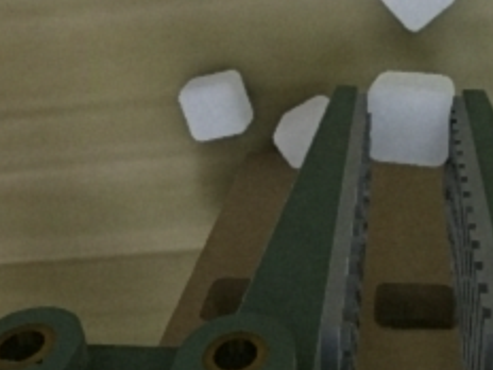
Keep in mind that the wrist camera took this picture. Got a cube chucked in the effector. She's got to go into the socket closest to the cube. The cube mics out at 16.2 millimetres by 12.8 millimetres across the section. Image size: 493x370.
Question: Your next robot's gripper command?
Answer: Swing the cube's tail end 3.8° to the near side, pivoting on its leading end. Roll it 9.3° counterclockwise, as seen from its tail end. Move the cube 2.2 mm right and 6.9 mm to the near side. Then guide it straight in.
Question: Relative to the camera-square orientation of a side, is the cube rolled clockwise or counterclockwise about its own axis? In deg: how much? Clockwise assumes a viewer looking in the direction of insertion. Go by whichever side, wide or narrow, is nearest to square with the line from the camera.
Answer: 7.9° clockwise
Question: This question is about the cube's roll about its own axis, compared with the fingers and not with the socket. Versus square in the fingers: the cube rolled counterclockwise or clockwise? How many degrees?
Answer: 9.5° clockwise
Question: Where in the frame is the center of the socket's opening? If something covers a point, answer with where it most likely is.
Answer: [415, 305]
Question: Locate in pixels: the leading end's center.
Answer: [409, 154]
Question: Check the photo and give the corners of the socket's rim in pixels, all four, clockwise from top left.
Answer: [375, 282], [454, 284], [459, 330], [372, 327]
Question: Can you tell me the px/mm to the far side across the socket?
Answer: 3.3
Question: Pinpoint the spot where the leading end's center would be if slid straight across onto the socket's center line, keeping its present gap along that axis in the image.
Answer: [419, 172]
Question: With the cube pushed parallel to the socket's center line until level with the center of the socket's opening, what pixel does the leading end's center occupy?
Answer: [406, 283]
